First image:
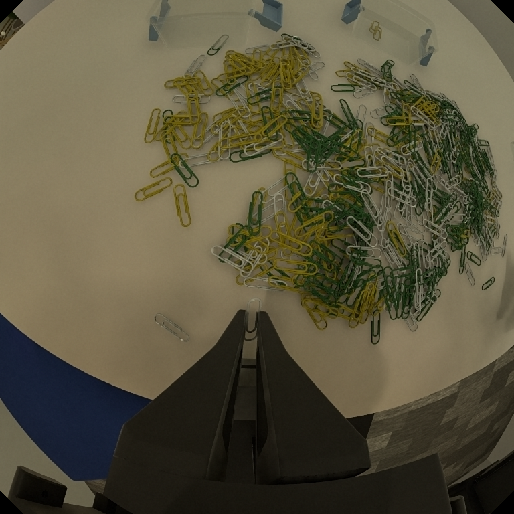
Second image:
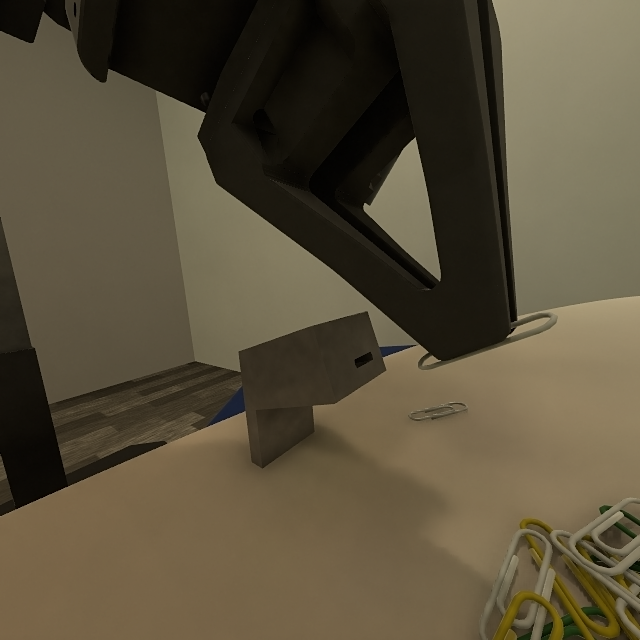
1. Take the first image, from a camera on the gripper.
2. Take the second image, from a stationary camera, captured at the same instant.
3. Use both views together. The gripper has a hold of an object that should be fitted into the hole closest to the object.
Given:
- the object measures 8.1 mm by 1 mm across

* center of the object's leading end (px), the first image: (250, 340)
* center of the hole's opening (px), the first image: (247, 366)
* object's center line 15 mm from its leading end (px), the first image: (251, 320)
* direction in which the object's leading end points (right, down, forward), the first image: [-0.07, 0.85, 0.52]
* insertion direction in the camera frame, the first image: [-0.07, 0.93, 0.36]
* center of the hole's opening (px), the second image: (364, 359)
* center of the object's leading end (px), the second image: (417, 364)
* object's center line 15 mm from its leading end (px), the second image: (478, 342)
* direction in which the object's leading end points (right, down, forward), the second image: [-0.65, 0.41, 0.64]
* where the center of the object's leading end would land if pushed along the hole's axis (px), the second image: (366, 372)
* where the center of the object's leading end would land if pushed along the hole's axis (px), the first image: (248, 361)
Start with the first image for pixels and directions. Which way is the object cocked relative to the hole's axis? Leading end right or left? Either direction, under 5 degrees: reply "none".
none
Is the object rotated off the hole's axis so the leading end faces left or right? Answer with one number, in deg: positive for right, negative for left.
0.0
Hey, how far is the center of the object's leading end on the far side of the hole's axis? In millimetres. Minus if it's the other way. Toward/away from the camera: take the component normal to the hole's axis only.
3.7
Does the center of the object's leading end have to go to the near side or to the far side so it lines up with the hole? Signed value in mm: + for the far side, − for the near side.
-3.7
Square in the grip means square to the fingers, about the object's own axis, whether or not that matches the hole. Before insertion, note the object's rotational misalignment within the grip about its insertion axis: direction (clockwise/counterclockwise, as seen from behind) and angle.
Counterclockwise, 21.1°
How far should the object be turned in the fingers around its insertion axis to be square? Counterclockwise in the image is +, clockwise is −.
-21.1°
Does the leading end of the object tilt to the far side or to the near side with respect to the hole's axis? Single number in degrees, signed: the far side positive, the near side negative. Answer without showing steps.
9.8
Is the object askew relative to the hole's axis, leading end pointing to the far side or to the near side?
far side
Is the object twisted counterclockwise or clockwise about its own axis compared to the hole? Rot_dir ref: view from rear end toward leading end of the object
counterclockwise
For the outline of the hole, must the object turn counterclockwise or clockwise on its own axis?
clockwise
